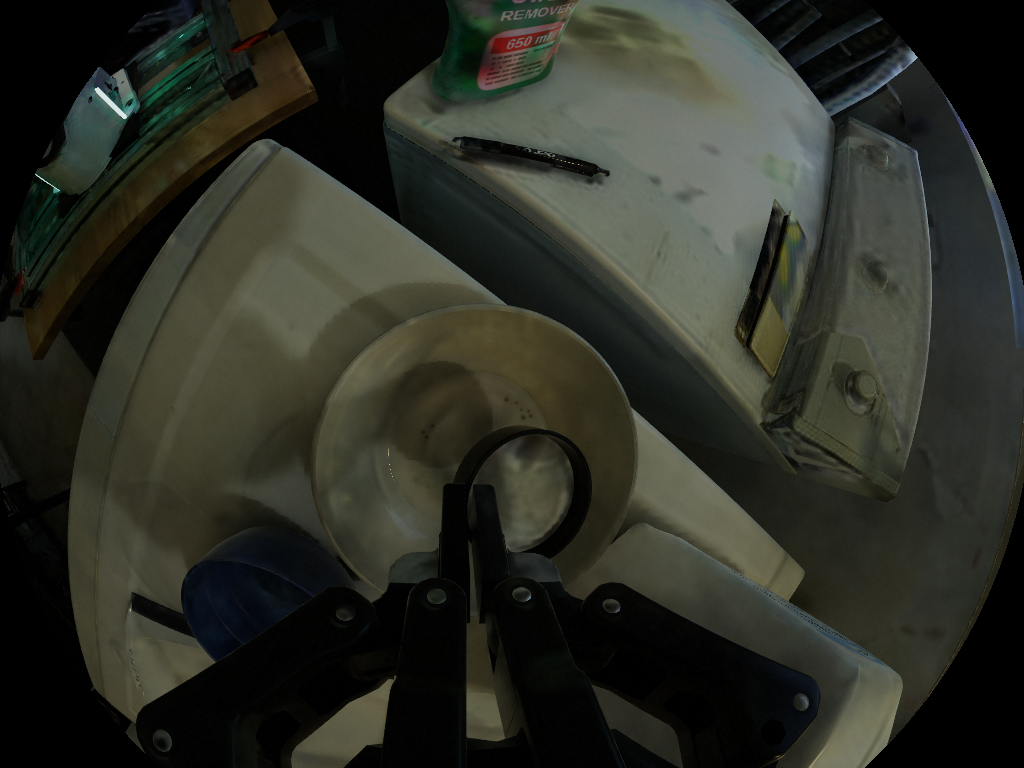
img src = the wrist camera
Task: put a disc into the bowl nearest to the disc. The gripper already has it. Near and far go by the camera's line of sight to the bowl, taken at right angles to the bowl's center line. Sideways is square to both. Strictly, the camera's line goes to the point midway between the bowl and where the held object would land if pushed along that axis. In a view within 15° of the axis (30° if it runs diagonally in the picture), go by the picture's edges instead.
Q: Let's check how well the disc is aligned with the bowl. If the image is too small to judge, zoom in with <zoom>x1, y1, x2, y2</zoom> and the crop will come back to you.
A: <zoom>210, 218, 760, 768</zoom>
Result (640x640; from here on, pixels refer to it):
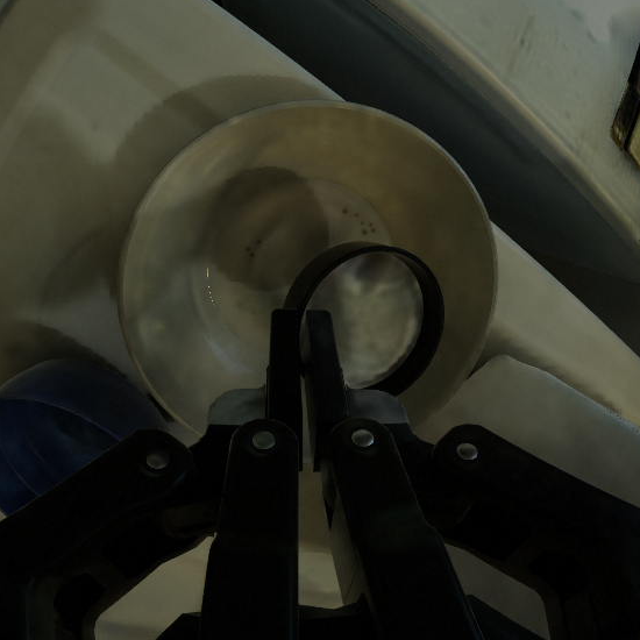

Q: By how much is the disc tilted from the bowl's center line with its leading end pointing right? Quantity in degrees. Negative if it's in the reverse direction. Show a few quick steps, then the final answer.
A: Leading end at (356, 318)
10 mm back along its center line: (371, 328)
If it were straight, that would be at (364, 331)
The difference has a component of 7.4 px right
At about 3.43 px/mm, that's 7.4 / 3.43 = 2.2 mm
Its tail end leans asin(2.2 / 10) = 13° that way, so its leading end points left
=> -13
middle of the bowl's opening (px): (321, 310)
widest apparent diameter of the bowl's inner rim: 373 px
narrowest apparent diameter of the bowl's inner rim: 351 px
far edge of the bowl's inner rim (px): (402, 435)
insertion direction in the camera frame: [-0.24, -0.08, 0.97]
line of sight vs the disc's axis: 32°
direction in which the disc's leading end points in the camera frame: [-0.44, -0.01, 0.90]
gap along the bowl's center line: 14.0 mm
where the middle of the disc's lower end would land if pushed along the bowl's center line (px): (345, 304)
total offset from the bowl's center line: 8.6 mm
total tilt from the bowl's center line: 13°
